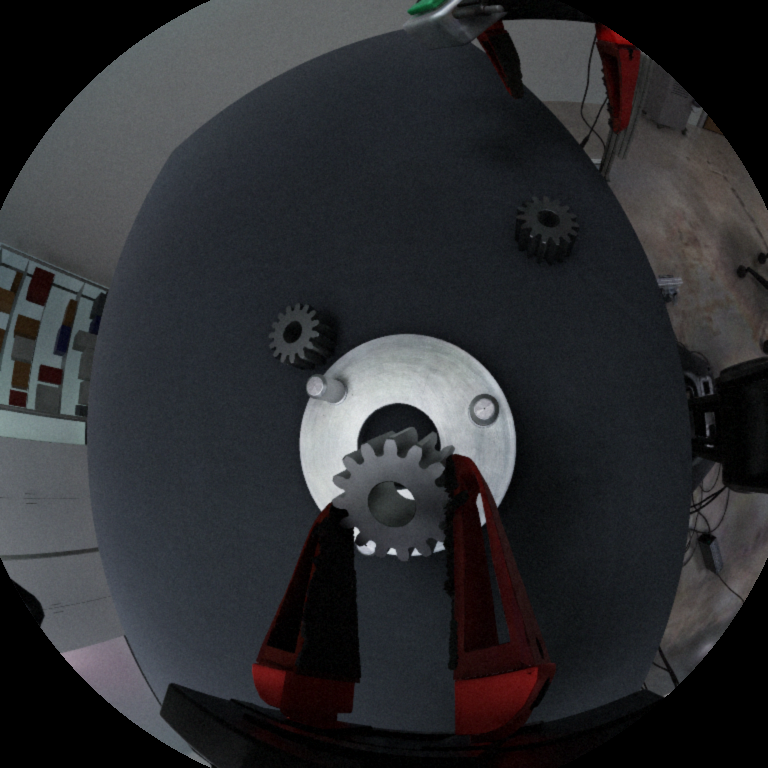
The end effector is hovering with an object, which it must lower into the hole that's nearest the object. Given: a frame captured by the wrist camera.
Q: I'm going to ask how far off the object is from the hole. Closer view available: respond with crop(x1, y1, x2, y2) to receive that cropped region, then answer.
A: crop(310, 320, 590, 600)
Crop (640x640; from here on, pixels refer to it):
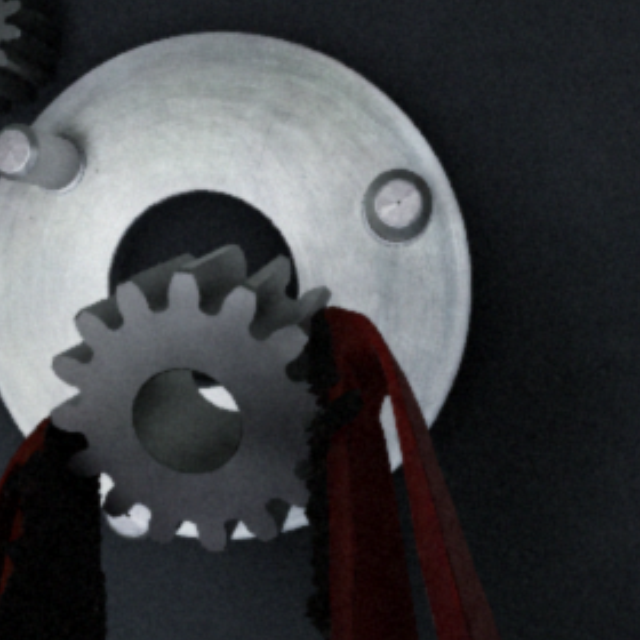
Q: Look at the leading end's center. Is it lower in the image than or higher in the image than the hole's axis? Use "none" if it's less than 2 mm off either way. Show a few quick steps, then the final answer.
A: Leading end at (234, 368), hole at (198, 289)
Gap along the axis ≈ 55.1 mm
Pushed straight in, it lands at (284, 332)
Its miss has a component of 42.0 px toward the bottom of the picture
Scale that way ≈ 3.93 px/mm
Offset = 42.0 / 3.93 = 10.7 mm
Answer: lower
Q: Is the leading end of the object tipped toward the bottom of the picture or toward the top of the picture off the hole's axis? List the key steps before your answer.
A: Leading end at (234, 368)
20 mm back along its center line: (197, 409)
If it were straight, that would be at (201, 390)
The difference has a component of 19.5 px toward the bottom of the picture
At about 6.82 px/mm, that's 19.5 / 6.82 = 2.9 mm
Its rear end leans asin(2.9 / 20) = 8° that way, so its leading end points toward the top of the picture
Answer: up
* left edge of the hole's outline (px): (107, 288)
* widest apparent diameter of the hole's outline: 196 px
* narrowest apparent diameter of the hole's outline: 189 px
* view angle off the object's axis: 23 degrees
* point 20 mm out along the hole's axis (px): (174, 293)
